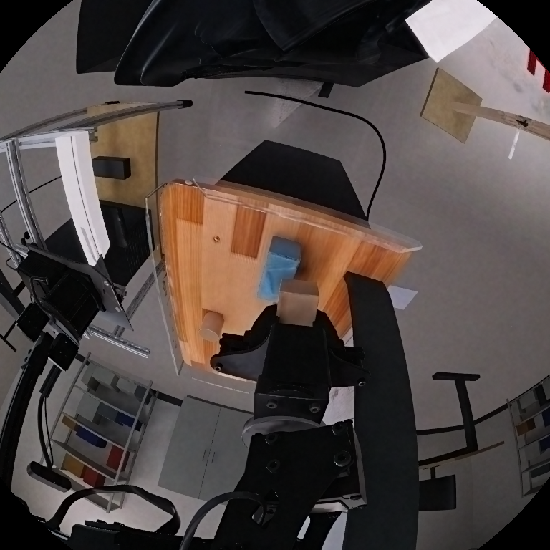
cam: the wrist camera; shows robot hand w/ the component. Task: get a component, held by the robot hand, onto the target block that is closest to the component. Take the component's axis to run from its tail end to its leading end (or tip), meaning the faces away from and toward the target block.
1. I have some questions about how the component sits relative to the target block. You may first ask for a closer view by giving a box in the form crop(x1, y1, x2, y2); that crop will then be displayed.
crop(220, 220, 380, 380)
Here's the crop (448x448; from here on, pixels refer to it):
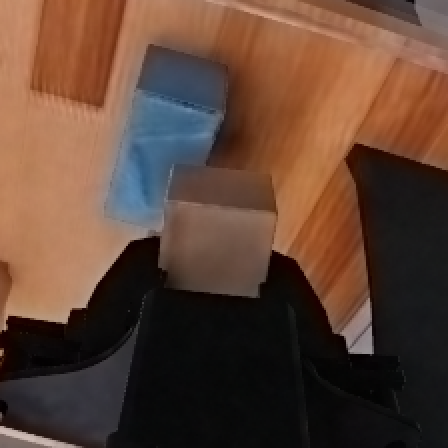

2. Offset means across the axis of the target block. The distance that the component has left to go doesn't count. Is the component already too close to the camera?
No

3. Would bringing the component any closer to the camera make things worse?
No

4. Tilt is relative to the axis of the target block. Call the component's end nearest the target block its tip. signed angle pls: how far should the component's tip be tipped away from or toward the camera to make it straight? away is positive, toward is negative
-22°

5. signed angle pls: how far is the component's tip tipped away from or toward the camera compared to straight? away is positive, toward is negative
+22°

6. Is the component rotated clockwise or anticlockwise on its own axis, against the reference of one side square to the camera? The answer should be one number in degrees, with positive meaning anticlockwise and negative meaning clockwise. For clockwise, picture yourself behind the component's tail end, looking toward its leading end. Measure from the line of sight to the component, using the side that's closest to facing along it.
-4

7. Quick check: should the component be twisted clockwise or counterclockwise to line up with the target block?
clockwise

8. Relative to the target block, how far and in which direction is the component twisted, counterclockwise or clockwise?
It's twisted 11° counterclockwise.
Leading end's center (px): (210,258)
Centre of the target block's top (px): (157,170)
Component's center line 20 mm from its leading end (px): (207,291)
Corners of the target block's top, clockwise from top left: (134,88), (226,113), (177,238), (99,218)
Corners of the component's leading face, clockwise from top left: (172,160), (271,172), (242,342), (155,332)
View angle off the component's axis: 28°
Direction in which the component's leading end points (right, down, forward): [0.11, -0.33, 0.94]
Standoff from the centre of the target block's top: 27.8 mm
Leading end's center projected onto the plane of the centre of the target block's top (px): (216,195)
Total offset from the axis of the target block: 22.0 mm
